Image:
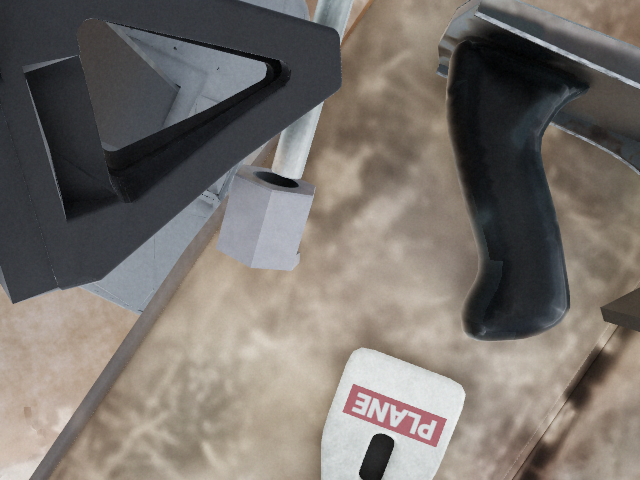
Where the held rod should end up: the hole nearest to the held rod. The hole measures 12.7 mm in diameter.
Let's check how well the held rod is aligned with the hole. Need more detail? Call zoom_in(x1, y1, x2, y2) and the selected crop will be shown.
zoom_in(220, 100, 340, 220)
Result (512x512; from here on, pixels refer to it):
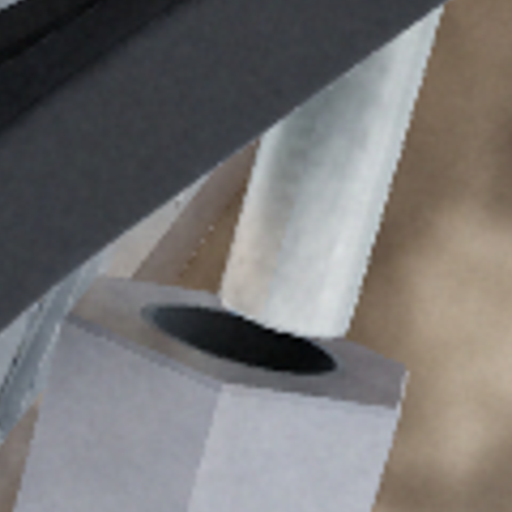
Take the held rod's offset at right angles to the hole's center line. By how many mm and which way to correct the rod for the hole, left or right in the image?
1.9 mm left
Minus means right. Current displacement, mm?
-1.9 mm
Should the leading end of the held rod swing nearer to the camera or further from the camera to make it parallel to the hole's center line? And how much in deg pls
0.8° nearer
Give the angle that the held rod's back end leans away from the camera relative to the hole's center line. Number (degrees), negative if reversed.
-0.8
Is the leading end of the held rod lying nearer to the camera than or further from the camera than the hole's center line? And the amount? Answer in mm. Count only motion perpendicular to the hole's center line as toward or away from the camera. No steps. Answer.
8.6 mm nearer
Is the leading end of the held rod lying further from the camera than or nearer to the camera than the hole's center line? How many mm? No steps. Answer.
8.6 mm nearer
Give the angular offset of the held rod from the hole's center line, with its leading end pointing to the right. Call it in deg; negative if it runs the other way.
-0.3
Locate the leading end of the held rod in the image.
[279, 323]
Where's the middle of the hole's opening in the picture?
[244, 339]
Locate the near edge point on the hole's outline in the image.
[237, 361]
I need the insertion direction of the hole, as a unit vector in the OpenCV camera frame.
[-0.28, 0.91, 0.30]
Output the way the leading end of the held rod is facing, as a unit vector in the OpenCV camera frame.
[-0.29, 0.90, 0.32]
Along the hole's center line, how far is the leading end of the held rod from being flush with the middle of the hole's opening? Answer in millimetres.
3.7 mm
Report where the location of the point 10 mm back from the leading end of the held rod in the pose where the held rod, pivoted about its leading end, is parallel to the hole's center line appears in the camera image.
[323, 169]
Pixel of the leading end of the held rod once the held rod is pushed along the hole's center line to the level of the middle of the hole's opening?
[264, 378]
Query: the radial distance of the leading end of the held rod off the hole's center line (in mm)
8.8
